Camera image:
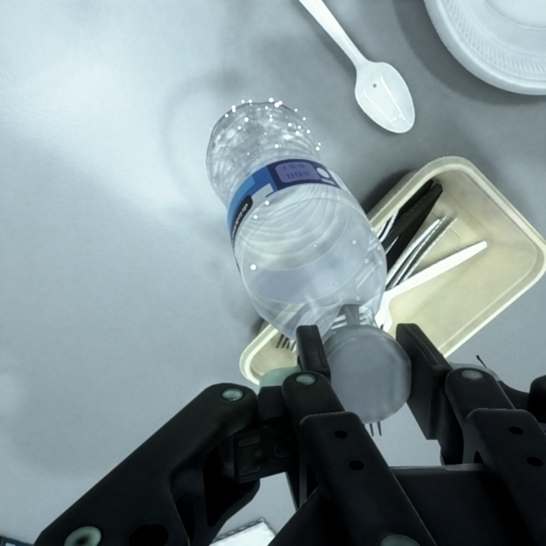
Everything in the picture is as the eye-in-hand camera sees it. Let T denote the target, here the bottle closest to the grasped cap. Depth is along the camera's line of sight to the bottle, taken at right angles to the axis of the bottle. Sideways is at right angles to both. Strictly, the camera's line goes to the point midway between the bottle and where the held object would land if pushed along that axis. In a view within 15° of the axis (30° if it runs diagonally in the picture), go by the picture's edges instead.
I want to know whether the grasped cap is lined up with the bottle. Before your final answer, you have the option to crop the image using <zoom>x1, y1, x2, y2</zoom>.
<zoom>290, 280, 440, 430</zoom>
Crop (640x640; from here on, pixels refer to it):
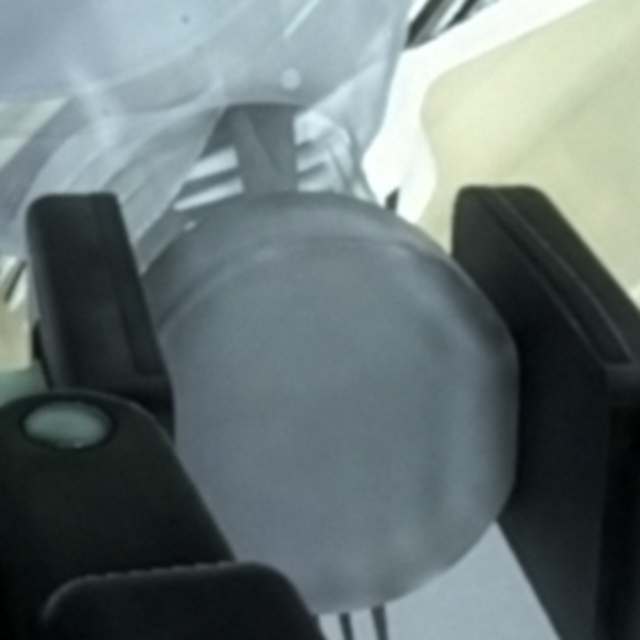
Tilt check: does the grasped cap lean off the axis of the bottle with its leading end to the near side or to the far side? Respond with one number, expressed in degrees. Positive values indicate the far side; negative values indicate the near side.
26
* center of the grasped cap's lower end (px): [295, 370]
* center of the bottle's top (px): [262, 289]
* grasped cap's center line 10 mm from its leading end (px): [322, 419]
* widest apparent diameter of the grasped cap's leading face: 383 px
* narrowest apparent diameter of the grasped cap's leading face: 358 px
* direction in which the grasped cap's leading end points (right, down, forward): [-0.02, -0.18, 0.98]
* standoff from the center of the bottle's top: 8.9 mm
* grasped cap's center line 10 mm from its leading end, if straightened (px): [341, 466]
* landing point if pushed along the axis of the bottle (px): [258, 291]
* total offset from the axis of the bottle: 0.4 mm
